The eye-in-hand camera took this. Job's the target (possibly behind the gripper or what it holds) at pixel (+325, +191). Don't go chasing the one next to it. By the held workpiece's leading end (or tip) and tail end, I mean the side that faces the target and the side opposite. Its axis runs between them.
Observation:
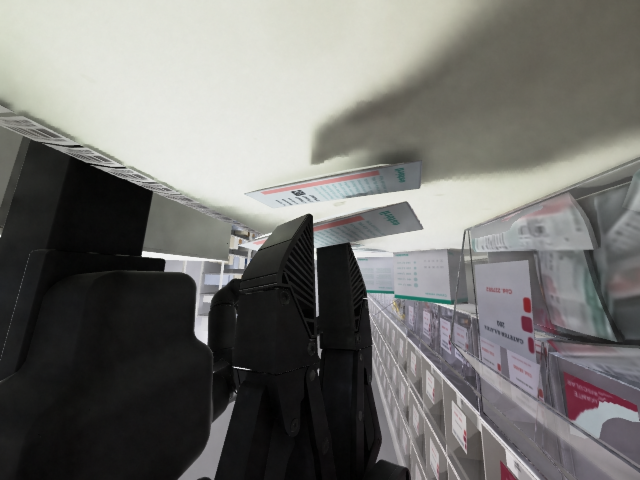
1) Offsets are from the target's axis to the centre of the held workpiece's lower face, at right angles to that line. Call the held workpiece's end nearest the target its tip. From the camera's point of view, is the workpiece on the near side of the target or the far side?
The near side.

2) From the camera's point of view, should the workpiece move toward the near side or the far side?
Toward the far side.

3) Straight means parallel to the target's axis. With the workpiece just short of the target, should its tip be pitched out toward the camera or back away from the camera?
Out toward the camera

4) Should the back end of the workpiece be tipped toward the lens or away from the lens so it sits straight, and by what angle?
Away from the lens, 9°

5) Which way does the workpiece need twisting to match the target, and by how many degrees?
Clockwise, 11°

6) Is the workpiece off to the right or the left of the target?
It's off to the left.
